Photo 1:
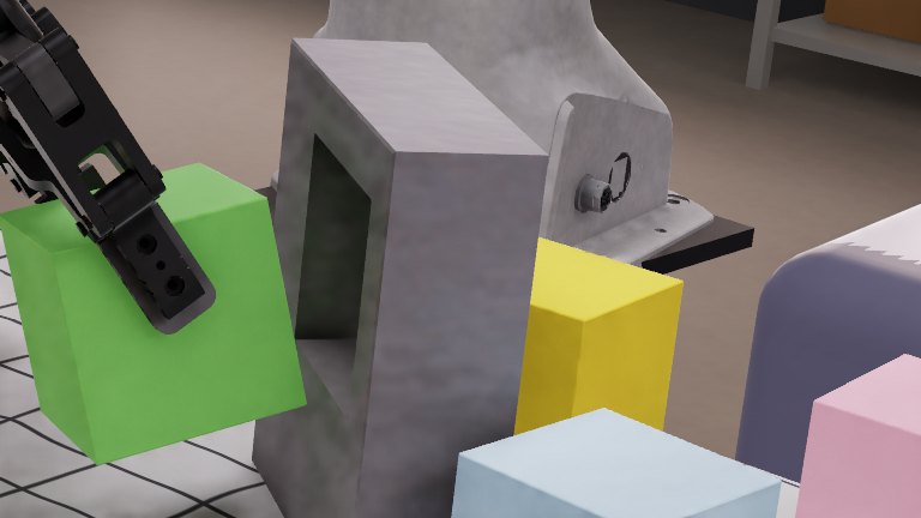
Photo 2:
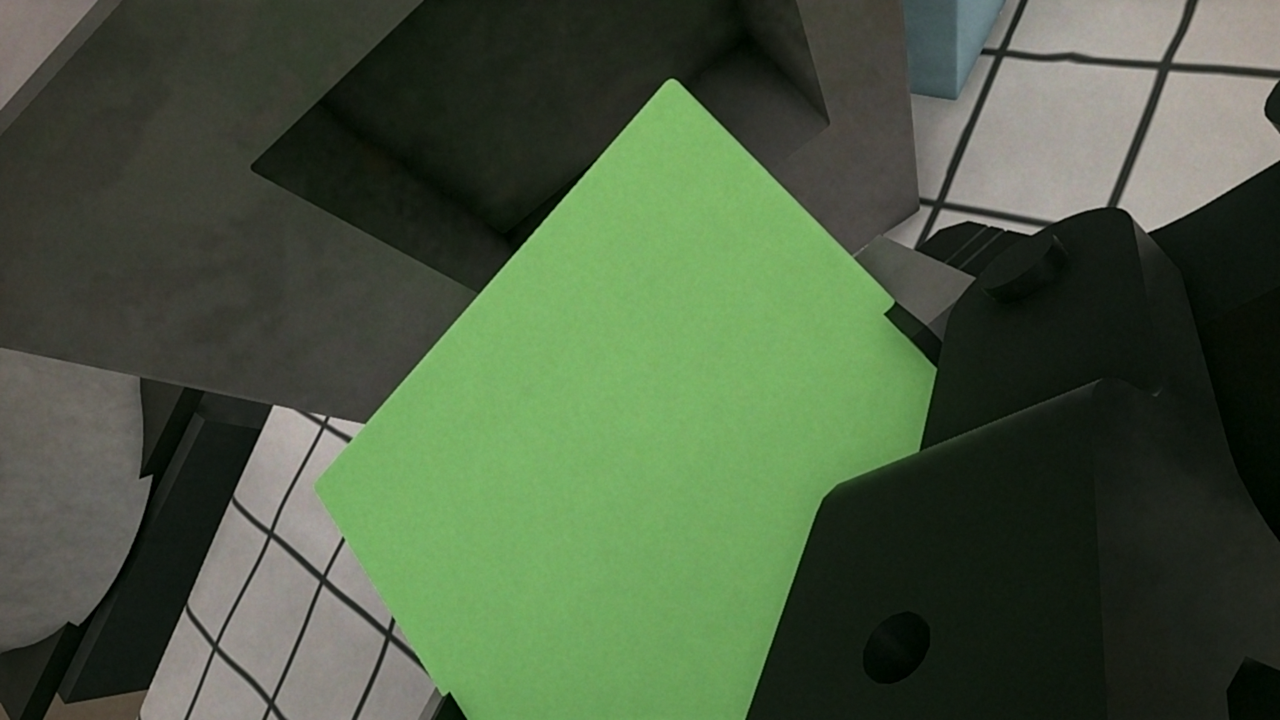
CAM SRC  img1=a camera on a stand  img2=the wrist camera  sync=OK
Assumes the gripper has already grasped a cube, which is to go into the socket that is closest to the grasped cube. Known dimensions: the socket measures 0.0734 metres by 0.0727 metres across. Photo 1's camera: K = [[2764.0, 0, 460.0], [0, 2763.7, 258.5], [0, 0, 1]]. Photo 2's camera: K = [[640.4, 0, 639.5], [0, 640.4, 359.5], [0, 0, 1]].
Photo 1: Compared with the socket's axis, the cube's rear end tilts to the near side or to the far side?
Near side

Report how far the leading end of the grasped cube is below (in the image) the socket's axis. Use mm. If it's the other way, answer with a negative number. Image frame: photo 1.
3

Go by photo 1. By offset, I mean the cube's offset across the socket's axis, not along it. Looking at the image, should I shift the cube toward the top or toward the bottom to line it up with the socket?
Shift it toward the top of the image.

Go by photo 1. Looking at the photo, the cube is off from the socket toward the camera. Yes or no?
No

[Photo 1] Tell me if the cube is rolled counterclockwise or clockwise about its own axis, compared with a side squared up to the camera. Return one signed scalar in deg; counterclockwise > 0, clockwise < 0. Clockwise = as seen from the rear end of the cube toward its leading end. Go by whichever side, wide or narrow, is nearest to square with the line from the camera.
-16

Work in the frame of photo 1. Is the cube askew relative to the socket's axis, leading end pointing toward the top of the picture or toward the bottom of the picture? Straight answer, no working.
Up

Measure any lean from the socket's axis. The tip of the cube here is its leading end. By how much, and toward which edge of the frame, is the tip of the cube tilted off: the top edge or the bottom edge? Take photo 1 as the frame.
15° toward the top edge

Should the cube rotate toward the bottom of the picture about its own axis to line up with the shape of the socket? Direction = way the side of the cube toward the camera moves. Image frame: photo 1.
Yes

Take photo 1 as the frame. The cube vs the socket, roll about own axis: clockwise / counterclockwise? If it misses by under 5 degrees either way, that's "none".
Counterclockwise
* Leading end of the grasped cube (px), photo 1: x=252, y=280
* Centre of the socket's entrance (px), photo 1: x=331, y=273
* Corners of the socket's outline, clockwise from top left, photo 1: x=314, y=132, x=371, y=199, x=348, y=421, x=294, y=339
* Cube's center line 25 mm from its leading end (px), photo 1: x=180, y=300
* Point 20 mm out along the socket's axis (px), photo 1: x=270, y=272
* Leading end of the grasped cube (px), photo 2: x=594, y=319
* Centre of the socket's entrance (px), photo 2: x=604, y=141
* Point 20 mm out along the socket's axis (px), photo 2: x=658, y=225
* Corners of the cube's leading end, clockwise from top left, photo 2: x=669, y=72, x=786, y=208, x=562, y=427, x=308, y=485
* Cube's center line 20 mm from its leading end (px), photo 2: x=669, y=409
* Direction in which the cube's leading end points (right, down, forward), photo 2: [-0.62, -0.75, 0.24]
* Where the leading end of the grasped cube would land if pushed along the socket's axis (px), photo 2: x=548, y=233
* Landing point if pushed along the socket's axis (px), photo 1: x=314, y=281

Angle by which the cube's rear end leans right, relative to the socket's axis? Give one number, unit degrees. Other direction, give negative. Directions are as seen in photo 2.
10

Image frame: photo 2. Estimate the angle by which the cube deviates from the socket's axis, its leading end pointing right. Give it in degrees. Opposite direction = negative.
-10
